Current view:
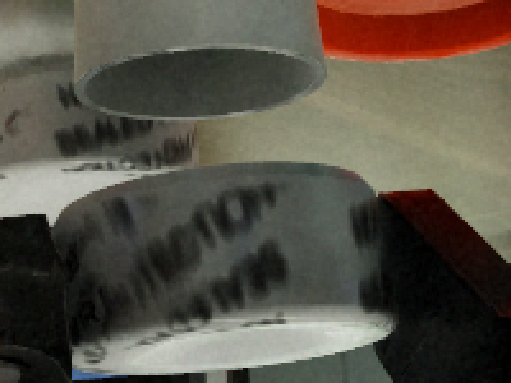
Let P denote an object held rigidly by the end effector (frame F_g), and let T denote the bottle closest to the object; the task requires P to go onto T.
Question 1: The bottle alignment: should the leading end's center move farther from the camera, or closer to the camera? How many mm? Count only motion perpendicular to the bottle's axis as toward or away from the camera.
0 mm
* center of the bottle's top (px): (198, 86)
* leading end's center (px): (210, 202)
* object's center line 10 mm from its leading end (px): (220, 285)
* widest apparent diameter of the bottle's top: 252 px
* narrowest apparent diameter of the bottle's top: 74 px
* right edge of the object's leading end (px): (371, 184)
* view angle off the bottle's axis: 73 degrees
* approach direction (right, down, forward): [-0.02, -0.95, 0.30]
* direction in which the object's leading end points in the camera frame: [-0.08, -0.95, 0.31]
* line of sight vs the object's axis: 77 degrees
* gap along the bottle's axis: 15 mm
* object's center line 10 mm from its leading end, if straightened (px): (215, 286)
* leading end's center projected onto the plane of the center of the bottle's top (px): (202, 85)
